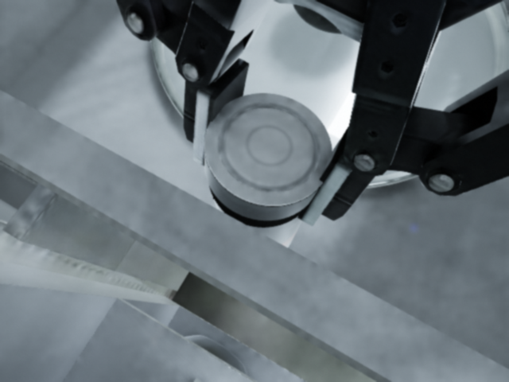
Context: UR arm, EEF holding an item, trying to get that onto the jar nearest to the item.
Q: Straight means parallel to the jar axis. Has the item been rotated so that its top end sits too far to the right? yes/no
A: yes

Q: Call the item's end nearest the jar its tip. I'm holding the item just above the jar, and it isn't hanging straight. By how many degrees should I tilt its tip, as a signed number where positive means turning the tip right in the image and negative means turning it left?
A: 6°

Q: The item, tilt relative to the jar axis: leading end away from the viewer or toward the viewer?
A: Toward
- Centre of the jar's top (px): (263, 173)
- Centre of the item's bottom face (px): (264, 164)
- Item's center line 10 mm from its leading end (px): (268, 149)
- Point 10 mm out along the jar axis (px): (263, 162)
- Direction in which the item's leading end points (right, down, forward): [-0.11, 0.41, 0.90]
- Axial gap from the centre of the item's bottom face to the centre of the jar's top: 8.5 mm
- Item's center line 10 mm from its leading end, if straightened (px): (264, 152)
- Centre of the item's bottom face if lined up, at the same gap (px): (263, 164)
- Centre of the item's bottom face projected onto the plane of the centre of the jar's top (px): (263, 173)
